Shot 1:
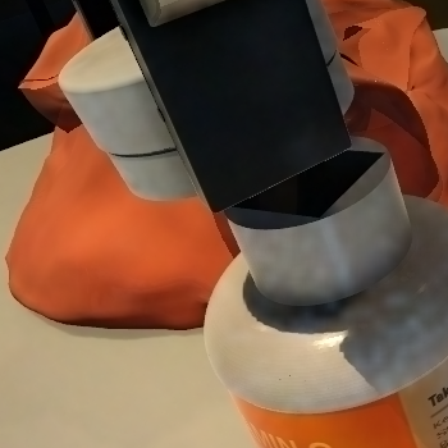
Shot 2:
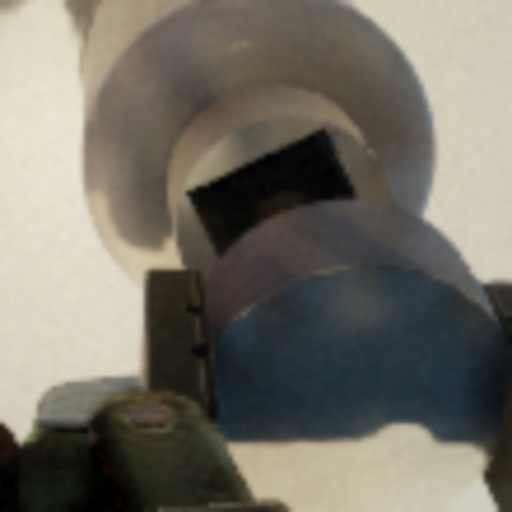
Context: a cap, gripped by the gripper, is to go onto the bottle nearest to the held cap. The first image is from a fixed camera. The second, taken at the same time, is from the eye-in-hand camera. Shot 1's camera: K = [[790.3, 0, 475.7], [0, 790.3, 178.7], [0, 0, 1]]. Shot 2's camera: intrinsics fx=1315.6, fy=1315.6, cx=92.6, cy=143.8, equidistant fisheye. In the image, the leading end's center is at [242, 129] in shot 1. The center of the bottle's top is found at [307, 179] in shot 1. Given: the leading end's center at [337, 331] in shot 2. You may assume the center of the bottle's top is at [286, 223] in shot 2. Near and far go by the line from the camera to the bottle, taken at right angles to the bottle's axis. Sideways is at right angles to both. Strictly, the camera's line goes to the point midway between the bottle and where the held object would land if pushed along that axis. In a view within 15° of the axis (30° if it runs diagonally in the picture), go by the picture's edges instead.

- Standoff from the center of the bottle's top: 16.0 mm
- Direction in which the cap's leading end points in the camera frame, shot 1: [0.29, 0.82, 0.50]
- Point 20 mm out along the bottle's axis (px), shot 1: [271, 78]
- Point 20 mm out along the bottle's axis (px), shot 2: [309, 281]
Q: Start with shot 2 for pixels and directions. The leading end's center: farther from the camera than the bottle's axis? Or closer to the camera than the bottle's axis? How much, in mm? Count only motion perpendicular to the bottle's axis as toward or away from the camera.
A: Farther, 10.2 mm
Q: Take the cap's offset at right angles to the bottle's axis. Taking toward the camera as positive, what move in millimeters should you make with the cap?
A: 10.2 mm
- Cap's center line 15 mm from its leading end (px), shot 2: [352, 394]
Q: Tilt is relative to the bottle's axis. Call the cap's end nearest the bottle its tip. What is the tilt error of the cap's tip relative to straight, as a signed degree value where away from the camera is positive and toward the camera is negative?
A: -3°
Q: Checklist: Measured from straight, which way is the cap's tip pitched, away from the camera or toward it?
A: The tip is pitched 3° toward the camera.
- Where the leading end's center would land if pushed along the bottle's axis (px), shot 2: [317, 282]
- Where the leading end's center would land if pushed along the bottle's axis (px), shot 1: [274, 211]
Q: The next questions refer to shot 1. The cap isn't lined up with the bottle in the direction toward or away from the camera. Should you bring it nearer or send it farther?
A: Farther
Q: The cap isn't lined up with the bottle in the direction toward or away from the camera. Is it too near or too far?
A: Too near
